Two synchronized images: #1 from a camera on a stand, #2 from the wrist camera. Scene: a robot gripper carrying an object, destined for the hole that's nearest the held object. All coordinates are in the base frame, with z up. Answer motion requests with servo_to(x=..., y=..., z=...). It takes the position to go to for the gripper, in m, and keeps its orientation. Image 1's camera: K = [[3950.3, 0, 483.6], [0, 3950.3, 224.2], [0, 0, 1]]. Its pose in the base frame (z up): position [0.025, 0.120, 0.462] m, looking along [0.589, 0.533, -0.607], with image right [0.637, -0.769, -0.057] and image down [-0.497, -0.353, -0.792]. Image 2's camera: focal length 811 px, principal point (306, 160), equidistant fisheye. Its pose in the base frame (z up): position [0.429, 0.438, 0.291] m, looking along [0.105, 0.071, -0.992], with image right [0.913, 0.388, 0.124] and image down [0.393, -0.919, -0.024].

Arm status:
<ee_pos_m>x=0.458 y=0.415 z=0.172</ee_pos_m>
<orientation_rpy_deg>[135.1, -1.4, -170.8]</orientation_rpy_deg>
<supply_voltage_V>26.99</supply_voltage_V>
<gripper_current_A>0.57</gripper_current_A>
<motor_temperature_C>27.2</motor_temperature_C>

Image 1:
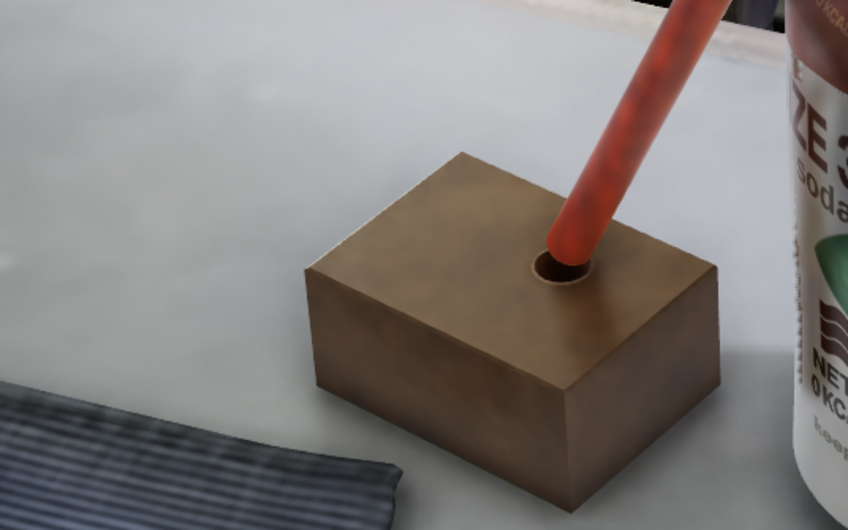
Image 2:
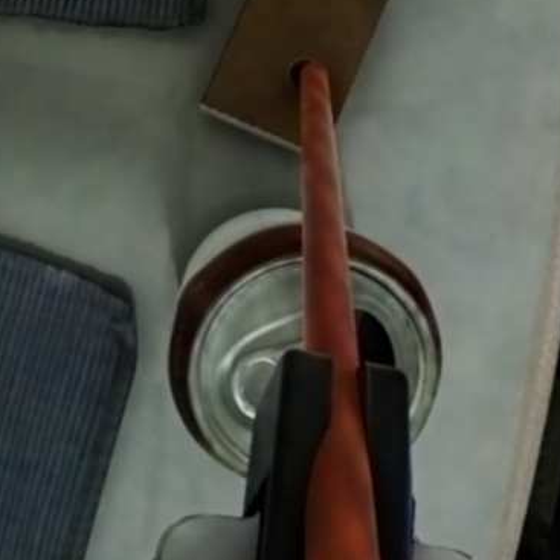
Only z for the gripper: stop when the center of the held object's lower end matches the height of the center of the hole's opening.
servo_to(x=0.458, y=0.415, z=0.170)
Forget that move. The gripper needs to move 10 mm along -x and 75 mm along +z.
servo_to(x=0.448, y=0.415, z=0.247)
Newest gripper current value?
0.57 A
